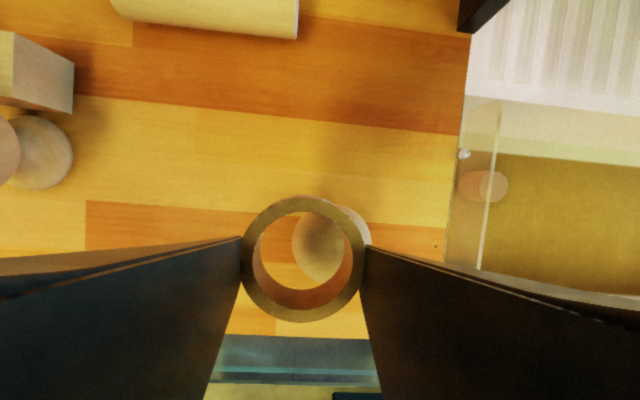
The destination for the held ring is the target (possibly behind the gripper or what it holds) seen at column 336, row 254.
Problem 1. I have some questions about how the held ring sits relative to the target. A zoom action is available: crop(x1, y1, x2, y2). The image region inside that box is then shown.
crop(220, 120, 390, 290)
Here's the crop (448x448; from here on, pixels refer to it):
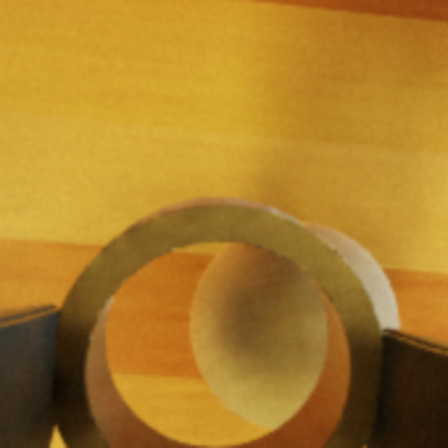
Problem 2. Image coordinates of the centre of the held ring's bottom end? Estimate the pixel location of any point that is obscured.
(218, 339)
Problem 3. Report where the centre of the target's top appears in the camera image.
(307, 353)
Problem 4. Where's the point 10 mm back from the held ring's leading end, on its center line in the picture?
(219, 359)
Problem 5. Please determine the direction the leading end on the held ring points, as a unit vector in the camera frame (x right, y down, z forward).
[-0.08, -0.08, 0.99]
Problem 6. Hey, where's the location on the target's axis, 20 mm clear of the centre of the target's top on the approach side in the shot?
(327, 396)
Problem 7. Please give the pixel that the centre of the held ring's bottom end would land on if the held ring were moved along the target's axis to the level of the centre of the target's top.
(217, 315)
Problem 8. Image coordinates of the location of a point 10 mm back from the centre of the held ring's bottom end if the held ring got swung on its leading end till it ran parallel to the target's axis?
(218, 360)
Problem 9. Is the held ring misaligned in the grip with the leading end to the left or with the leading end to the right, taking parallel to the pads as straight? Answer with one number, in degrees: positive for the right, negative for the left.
0
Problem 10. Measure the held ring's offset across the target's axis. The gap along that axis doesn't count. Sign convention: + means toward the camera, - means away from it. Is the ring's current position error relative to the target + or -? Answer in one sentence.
The error is +.
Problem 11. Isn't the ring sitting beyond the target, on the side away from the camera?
No
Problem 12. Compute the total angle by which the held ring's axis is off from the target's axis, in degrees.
1°
